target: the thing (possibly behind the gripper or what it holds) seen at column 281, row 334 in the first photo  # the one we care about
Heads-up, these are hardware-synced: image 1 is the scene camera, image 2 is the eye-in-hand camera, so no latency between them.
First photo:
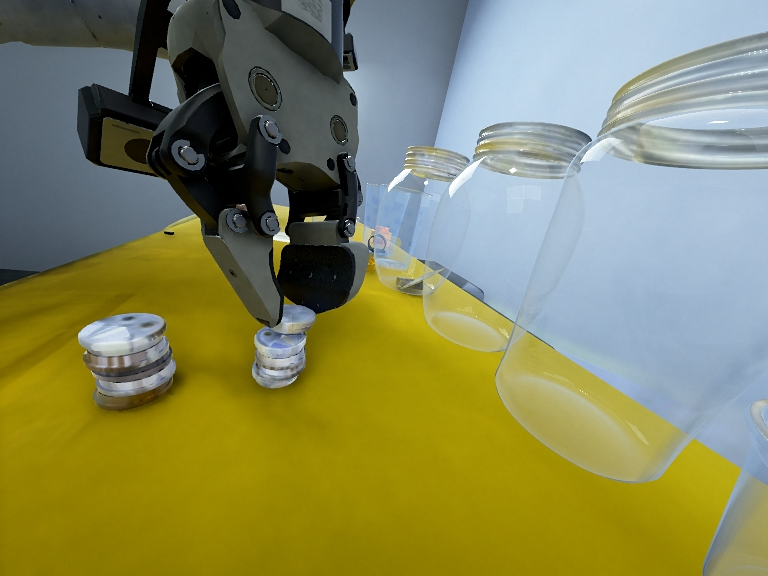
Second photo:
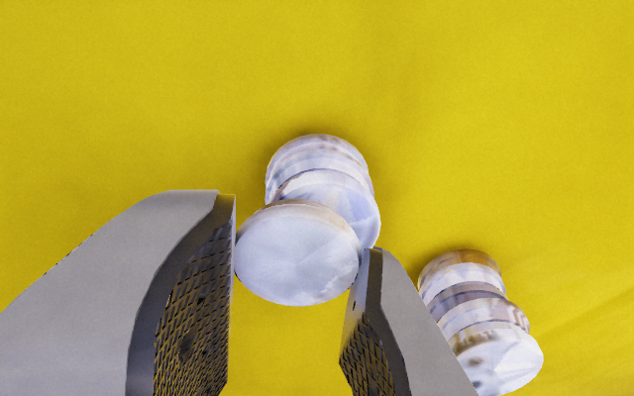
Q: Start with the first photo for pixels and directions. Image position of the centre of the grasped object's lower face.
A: x=290, y=323

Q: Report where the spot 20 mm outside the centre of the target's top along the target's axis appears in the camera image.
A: x=284, y=301

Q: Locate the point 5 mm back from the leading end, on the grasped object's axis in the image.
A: x=291, y=315

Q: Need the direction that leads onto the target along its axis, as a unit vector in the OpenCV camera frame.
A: [-0.20, 0.92, 0.33]

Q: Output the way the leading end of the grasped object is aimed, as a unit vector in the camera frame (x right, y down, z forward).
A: [-0.18, 0.94, 0.28]

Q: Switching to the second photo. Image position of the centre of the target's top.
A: x=321, y=230

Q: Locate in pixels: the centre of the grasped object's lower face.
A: x=297, y=242

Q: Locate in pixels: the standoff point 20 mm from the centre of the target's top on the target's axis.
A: x=325, y=299

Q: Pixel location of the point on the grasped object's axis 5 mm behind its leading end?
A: x=296, y=259

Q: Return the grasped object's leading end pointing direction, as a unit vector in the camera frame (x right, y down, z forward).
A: [0.02, -0.60, 0.80]

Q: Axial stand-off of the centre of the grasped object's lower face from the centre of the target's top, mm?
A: 4.9 mm

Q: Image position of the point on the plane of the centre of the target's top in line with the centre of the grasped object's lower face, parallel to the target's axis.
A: x=297, y=227

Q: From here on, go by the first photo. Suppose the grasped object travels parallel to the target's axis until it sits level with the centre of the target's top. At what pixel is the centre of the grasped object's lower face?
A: x=290, y=331

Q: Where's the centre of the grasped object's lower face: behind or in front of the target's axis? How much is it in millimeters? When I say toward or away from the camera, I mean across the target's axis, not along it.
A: Behind, 3.3 mm

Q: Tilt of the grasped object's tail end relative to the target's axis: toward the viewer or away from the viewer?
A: Away

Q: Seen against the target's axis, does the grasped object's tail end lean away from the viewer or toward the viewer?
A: Away
